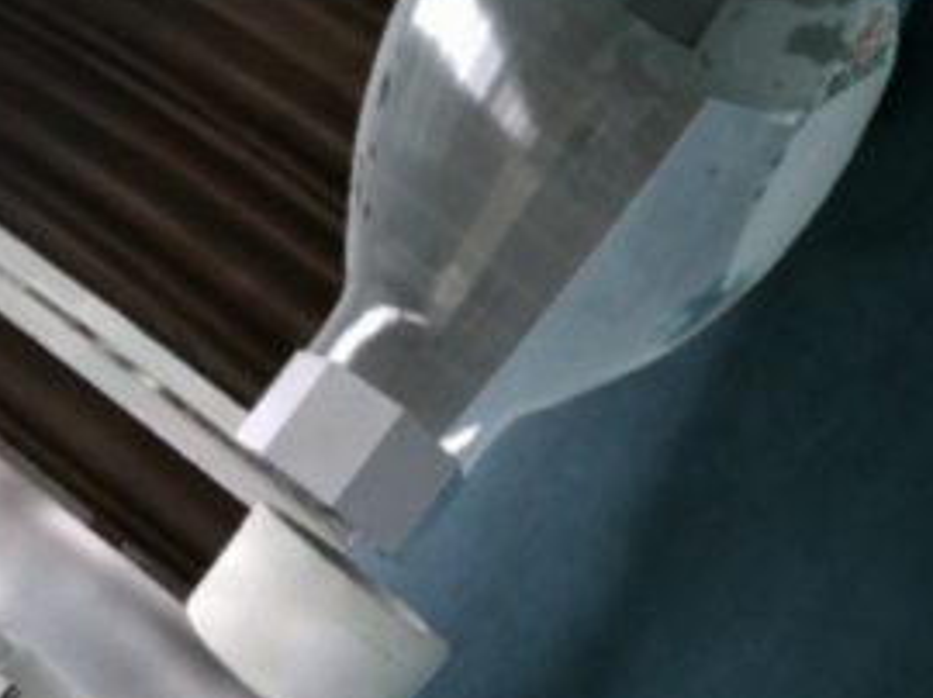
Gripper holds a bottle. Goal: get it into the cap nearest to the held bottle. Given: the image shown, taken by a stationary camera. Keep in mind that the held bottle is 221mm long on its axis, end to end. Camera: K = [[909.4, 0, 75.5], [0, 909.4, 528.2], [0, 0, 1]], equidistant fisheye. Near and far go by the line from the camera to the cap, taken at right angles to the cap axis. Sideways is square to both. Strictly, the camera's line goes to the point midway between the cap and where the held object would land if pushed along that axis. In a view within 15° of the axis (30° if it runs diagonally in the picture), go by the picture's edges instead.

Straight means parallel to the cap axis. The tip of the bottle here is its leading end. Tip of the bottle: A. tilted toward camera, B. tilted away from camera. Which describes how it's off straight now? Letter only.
A

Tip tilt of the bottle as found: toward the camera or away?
As found, the tip is tilted 4° toward the camera.

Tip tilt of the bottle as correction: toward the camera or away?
As correction, the tip should be tilted 4° away from the camera.

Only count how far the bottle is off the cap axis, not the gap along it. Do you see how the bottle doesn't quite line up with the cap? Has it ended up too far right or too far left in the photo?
It's ended up too far left.

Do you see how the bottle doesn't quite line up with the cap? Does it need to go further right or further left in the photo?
It needs to go further right.

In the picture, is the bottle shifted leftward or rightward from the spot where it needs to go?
It's shifted leftward.
